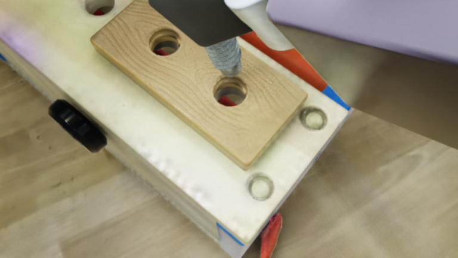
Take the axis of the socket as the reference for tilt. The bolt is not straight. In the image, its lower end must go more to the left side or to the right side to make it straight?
left

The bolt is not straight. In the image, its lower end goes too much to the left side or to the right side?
right

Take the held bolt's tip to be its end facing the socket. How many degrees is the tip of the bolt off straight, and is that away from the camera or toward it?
3.1°, toward the camera

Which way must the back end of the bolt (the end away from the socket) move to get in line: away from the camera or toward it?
Toward it

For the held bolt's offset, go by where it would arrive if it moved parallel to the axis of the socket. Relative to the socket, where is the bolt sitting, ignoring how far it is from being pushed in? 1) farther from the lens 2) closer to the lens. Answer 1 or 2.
1
